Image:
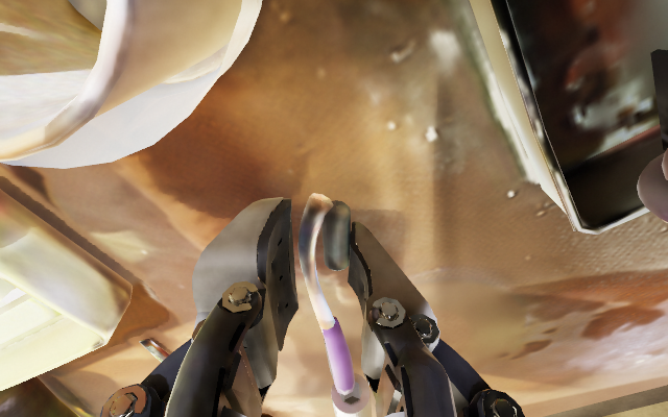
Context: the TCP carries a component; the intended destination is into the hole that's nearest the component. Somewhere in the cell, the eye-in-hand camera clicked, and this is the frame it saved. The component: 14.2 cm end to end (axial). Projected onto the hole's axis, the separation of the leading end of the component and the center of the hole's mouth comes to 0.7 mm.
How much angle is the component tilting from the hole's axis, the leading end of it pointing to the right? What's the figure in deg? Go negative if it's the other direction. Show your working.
Leading end at [344, 384]
50 mm back along its center line: [337, 338]
If it were straight, that would be at [337, 339]
The difference has a component of 0.4 px to the left
At about 1.84 px/mm, that's 0.4 / 1.84 = 0.2 mm
Its tail end leans asin(0.2 / 50) = 0° that way
Answer: 0
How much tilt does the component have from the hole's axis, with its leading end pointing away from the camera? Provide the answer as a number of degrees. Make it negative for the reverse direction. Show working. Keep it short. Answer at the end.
If it were straight, the component would be seen about 26° from end-on
It's seen about 26° from end-on
Its tail end leans 26 - 26 = 0°
Answer: 0
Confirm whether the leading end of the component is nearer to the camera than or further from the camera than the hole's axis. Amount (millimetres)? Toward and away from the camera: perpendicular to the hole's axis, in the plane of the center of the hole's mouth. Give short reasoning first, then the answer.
Leading end at [344, 384], hole at [350, 391]
Gap along the axis ≈ 0.7 mm
Pushed straight in, it lands at [345, 385]
Its miss has a component of 7.8 px further from the camera
Scale that way ≈ 1.65 px/mm
Offset = 7.8 / 1.65 = 4.7 mm
Answer: further, 4.7 mm
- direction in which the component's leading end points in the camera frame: [0.10, 0.82, 0.56]
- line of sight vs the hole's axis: 25°
